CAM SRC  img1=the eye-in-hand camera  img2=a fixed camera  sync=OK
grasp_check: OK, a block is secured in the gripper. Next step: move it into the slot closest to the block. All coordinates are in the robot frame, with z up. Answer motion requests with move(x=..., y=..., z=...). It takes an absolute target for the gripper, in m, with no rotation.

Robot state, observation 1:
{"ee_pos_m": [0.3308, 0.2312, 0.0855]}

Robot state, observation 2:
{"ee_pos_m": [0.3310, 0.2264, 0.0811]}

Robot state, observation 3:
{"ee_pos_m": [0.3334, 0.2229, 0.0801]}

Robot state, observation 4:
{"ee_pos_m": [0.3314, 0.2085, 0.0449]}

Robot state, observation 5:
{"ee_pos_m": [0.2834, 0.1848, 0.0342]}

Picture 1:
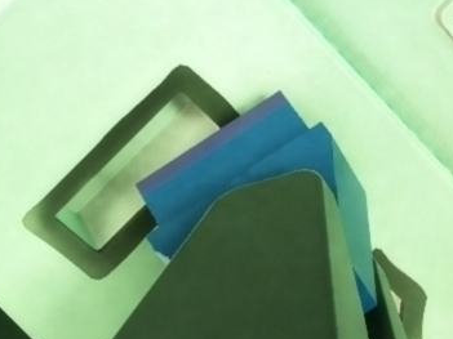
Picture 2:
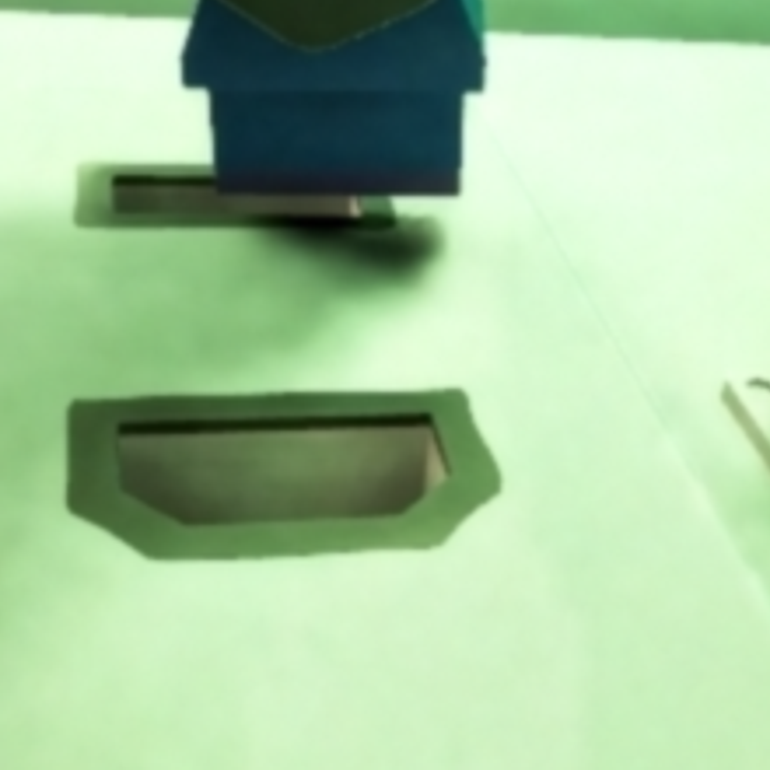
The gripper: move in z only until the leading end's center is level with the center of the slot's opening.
move(x=0.2834, y=0.1848, z=0.0306)
